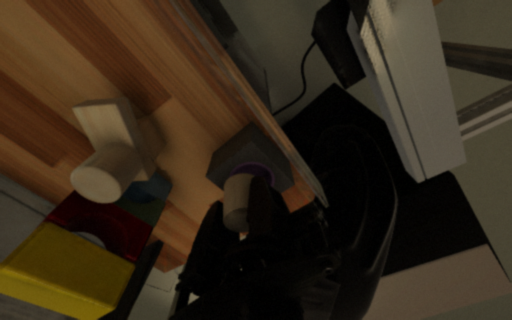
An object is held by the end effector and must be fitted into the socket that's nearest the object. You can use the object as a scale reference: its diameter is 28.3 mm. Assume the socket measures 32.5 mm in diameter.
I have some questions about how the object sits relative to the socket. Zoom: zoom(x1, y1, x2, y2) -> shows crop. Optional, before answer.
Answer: zoom(200, 130, 300, 230)
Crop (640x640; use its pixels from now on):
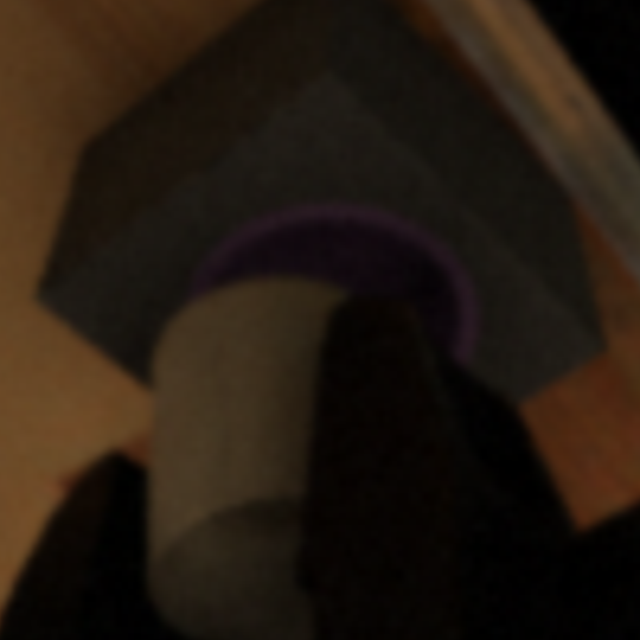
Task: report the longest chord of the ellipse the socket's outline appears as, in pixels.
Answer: 258 px
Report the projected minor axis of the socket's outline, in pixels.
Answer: 202 px
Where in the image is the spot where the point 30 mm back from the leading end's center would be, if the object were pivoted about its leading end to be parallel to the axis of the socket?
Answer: [258, 556]
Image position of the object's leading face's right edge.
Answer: [392, 357]
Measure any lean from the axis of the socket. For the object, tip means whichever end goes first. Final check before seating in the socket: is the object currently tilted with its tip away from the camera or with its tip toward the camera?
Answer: It is tilted with its tip 7° toward the camera.
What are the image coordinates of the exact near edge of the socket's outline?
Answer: [339, 218]
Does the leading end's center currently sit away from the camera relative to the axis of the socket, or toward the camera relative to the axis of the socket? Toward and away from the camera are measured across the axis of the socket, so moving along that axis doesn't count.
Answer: Toward
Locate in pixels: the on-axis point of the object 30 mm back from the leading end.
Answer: [289, 579]
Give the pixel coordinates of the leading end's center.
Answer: [273, 361]
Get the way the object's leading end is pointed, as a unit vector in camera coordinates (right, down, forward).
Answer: [-0.10, -0.64, 0.76]
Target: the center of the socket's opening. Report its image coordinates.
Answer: [332, 325]
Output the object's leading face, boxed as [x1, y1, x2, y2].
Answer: [153, 274, 393, 438]
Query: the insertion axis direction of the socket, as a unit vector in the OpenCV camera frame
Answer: [0.00, -0.55, 0.84]
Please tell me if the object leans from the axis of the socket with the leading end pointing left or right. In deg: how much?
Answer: Left, 6°
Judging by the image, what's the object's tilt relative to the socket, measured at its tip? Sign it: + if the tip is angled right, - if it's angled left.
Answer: -6°
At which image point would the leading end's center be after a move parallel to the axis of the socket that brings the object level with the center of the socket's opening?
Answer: [278, 305]
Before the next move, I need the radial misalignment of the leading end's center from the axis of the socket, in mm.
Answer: 7 mm
